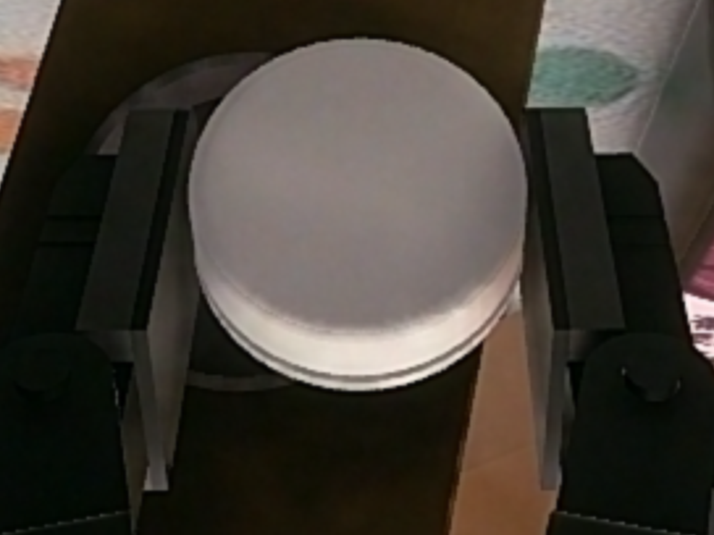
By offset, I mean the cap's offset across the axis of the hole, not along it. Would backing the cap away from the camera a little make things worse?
No
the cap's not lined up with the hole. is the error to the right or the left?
to the right
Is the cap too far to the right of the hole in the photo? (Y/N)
Y
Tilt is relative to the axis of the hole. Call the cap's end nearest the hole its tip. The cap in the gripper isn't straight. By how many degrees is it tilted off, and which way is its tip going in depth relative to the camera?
4.7°, tip toward the camera
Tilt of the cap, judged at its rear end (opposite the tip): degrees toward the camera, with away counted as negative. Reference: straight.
-4.7°
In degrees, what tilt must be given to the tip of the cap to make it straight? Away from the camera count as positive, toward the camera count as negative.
+4.7°
